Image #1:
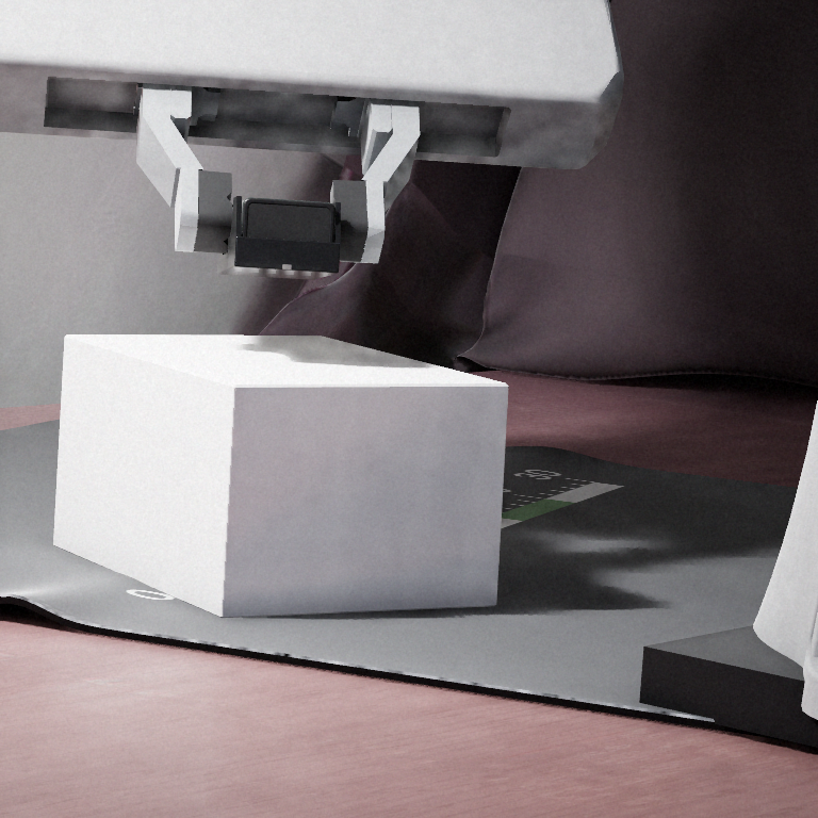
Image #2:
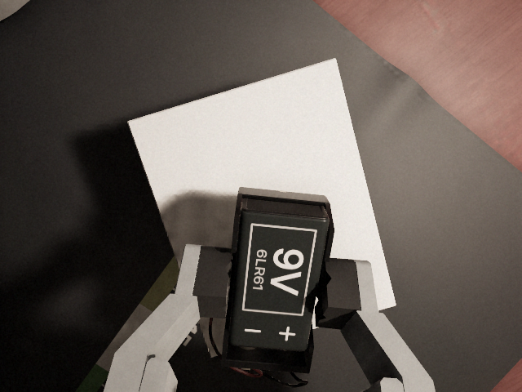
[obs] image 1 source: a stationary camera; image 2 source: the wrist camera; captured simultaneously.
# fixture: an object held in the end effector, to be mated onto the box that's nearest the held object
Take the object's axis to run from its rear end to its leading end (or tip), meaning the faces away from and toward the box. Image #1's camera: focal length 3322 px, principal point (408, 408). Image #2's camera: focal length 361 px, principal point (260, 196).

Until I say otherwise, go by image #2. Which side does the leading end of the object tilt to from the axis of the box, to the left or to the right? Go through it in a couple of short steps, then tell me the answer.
Leading end at (273, 264)
20 mm back along its center line: (275, 296)
If it were straight, that would be at (276, 288)
The difference has a component of 2.5 px to the left
At about 3.32 px/mm, that's 2.5 / 3.32 = 0.8 mm
Its rear end leans asin(0.8 / 20) = 2° that way, so its leading end points to the right
Final answer: Right
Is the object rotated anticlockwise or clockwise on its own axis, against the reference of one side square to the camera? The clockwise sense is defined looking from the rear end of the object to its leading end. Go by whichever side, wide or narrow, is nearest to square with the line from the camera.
Clockwise
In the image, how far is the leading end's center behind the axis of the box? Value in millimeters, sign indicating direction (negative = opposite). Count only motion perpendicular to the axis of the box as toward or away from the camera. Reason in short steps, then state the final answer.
Image #2: leading end at (273, 264), box at (268, 218)
Image #1: leading end at (276, 273), box at (281, 358)
Let g be the gap along the axis, d the offset away from image #2's camera, and s the offset to the right in image #2
s ≈ -1.1 mm
In image #2 it looks 16.2 mm out along the axis: 0.24 g + 0.97 d + 0.02 s = 16.2
In image #1 it looks 23.7 mm out along the axis: 0.99 g + 0.11 d - 0.04 s = 23.7
Solving: g = 22.7 mm, d = 11.1 mm
Final answer: 11.1
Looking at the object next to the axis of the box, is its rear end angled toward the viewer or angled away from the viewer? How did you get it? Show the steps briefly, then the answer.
If it were straight, the object would be seen about 21° from end-on
It's seen about 28° from end-on
Its rear end leans 28 - 21 = 7° away from the viewer, so its leading end points toward the viewer
Final answer: Away
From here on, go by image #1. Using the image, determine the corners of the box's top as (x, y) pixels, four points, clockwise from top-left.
(62, 333), (322, 335), (511, 384), (233, 384)
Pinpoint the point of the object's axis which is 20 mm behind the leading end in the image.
(280, 202)
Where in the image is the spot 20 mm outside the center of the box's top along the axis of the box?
(285, 287)
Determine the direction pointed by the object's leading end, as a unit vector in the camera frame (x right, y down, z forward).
[-0.05, 1.00, 0.00]
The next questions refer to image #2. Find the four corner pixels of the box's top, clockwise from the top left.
(125, 120), (336, 56), (397, 307), (210, 359)
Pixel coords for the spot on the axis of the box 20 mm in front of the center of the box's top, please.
(271, 232)
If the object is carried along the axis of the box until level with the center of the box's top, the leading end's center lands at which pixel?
(270, 244)
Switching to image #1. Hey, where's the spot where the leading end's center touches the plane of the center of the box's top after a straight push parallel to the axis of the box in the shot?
(271, 353)
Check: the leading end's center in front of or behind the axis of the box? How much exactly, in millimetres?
Behind, 10.8 mm
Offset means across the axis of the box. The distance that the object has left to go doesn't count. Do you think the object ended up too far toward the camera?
No
